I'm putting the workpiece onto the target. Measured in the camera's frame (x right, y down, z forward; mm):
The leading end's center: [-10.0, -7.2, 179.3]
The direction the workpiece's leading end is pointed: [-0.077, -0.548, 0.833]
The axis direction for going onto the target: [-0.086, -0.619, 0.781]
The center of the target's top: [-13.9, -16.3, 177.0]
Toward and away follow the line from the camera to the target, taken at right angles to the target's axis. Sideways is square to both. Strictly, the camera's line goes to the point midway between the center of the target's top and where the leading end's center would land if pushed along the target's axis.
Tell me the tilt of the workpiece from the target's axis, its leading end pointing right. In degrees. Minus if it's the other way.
0
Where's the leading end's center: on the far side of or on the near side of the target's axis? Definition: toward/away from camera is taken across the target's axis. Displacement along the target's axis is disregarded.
Far side
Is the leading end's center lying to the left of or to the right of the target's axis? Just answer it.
Right
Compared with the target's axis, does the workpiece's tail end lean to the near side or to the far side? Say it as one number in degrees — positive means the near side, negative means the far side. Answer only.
5
